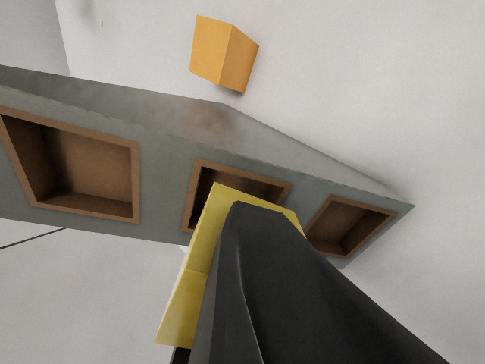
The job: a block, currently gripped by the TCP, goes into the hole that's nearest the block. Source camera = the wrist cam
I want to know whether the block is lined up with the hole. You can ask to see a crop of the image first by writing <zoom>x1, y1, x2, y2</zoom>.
<zoom>110, 130, 310, 330</zoom>
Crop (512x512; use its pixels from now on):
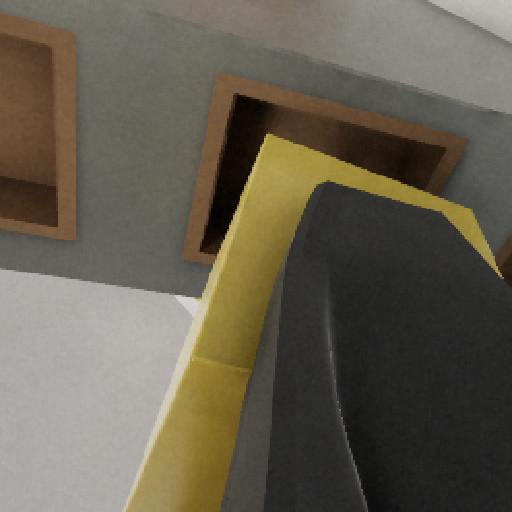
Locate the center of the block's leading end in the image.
(330, 250)
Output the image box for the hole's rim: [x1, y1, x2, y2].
[198, 92, 447, 282]
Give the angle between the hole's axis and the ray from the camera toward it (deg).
42°
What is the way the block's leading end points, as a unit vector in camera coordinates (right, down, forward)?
[0.00, -0.46, 0.89]
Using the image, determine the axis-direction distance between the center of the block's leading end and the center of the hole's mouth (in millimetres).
13.1 mm
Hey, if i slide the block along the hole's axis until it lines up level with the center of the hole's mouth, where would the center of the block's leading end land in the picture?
(328, 204)
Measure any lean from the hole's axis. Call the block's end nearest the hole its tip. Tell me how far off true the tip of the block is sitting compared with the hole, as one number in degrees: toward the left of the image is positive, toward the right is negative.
-3°
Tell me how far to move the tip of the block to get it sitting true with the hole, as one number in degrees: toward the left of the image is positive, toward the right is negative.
3°
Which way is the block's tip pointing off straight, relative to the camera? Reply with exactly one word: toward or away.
away
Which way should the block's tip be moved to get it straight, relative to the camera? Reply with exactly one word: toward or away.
toward
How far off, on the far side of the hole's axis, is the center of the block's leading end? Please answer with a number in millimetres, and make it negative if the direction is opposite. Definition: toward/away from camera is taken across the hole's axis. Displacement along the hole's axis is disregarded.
0.5
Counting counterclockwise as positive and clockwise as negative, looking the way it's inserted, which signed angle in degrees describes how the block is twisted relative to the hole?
-5°
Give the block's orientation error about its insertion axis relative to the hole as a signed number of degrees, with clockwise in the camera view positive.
5°
